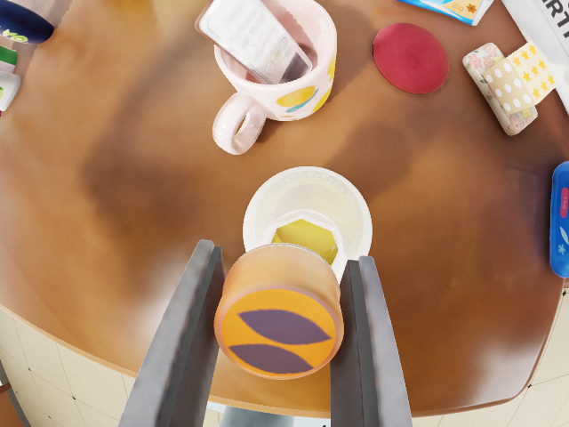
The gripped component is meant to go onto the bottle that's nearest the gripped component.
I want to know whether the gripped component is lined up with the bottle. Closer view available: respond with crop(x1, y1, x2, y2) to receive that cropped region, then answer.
crop(150, 150, 360, 360)
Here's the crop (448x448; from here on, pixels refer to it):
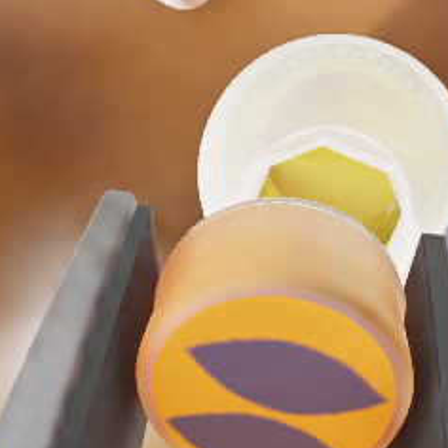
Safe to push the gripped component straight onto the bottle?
No. Tilt the gripped component's back end 6 deg to the left and 7 deg nearer to the camera, pivoting on its leading end. Move the gripped component 2.7 mm to the right and 10.4 mm nearer to the camera. Then slide it straight on.
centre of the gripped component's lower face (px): [280, 310]
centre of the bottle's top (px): [321, 235]
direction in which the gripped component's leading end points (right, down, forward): [0.04, -0.24, 0.97]
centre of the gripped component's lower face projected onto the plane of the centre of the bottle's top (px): [285, 296]
